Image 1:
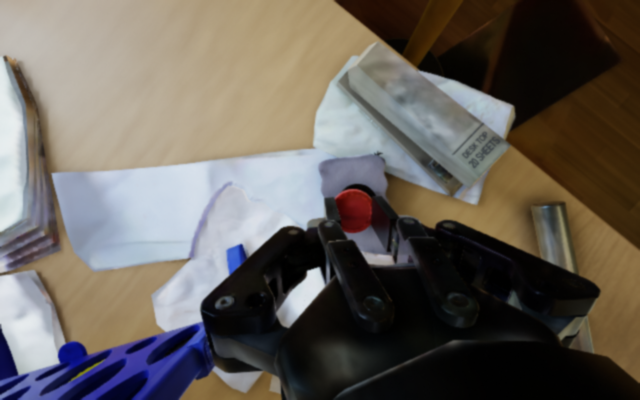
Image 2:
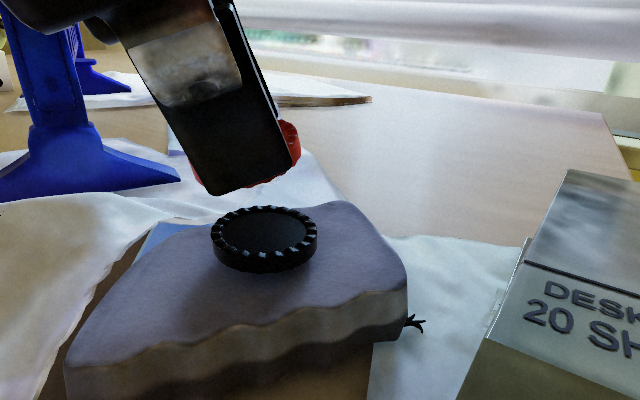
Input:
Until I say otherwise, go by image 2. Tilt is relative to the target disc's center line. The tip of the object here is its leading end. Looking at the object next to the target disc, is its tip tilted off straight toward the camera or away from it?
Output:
Its tip is tilted off away from the camera.
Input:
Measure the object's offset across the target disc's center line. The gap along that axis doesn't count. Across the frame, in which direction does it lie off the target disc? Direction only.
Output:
left
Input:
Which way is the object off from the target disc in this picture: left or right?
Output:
left
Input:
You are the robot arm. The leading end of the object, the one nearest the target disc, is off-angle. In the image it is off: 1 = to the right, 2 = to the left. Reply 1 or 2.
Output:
1
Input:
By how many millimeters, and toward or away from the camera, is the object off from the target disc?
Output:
5.5 mm away from the camera.
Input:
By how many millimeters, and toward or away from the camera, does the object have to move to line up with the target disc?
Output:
5.5 mm toward the camera.
